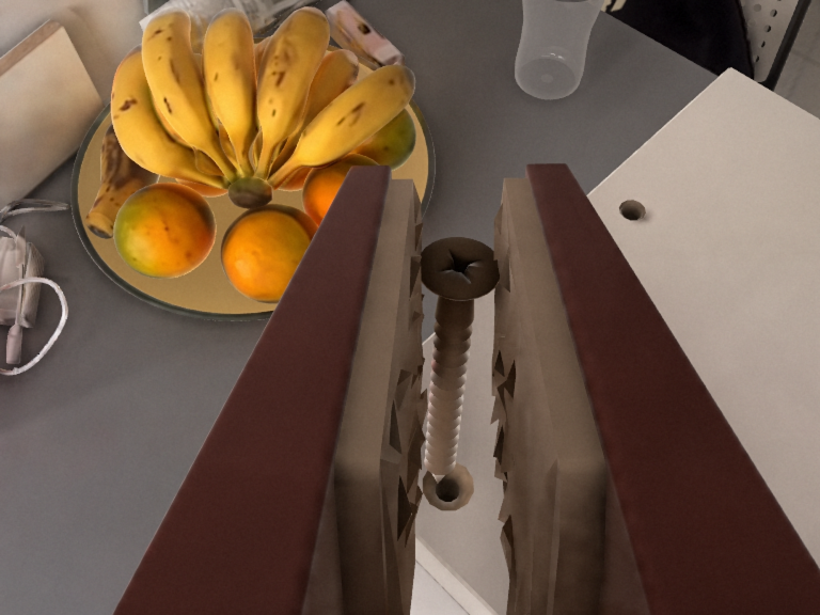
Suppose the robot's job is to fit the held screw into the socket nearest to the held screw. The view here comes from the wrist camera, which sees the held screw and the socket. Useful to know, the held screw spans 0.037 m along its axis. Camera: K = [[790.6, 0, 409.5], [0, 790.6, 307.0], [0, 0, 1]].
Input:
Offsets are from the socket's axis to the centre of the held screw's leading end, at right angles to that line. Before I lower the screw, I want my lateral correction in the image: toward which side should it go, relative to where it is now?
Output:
The right.

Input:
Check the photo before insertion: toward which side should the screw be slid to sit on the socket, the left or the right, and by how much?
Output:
The right, 1.4 mm

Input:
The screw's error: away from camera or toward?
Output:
Toward the camera.

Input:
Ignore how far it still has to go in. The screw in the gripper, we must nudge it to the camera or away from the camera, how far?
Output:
Away from the camera, 7.1 mm.

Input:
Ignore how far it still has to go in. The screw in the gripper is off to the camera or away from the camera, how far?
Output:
To the camera, 7.1 mm.

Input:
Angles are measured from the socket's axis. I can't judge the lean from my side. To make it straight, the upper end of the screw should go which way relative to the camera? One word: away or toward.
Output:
toward

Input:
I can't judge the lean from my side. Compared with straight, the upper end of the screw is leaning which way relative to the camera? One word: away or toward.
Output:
away

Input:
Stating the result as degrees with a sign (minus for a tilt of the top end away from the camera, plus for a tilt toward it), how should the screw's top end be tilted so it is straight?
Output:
+12°
